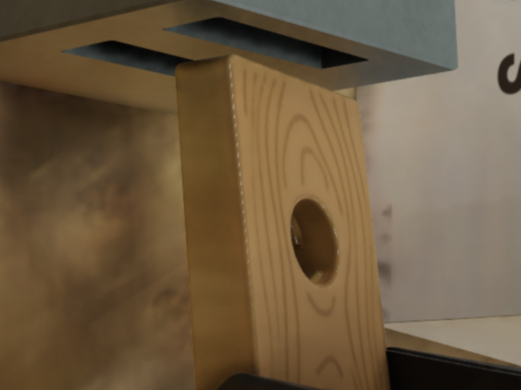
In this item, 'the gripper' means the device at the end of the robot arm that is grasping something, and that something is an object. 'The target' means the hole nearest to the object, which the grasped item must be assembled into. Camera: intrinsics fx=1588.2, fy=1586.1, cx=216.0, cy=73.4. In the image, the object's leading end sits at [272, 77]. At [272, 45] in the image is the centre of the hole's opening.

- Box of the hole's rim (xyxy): [160, 16, 373, 69]
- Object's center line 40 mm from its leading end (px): [293, 324]
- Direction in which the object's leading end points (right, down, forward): [-0.07, -0.96, 0.27]
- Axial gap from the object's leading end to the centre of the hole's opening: 4.0 mm
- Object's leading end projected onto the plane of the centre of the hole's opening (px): [272, 53]
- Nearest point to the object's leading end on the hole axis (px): [273, 69]
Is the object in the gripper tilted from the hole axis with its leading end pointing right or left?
Left
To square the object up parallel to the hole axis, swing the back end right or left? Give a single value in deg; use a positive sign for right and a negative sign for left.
-3
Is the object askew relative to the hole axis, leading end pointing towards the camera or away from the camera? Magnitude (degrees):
Away, 4°
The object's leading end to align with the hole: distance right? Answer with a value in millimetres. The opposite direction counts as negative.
0.1
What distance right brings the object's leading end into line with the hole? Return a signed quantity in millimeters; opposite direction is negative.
0.1
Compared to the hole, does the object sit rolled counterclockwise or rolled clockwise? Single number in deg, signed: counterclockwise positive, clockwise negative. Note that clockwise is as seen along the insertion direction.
-4
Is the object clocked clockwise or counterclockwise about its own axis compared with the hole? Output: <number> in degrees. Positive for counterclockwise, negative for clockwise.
-4
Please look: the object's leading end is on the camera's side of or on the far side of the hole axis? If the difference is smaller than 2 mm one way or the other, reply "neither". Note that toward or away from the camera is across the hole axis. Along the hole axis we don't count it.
Far side
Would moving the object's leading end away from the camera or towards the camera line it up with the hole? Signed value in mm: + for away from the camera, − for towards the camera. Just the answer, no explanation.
-5.8
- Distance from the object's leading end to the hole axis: 5.8 mm
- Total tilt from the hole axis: 5°
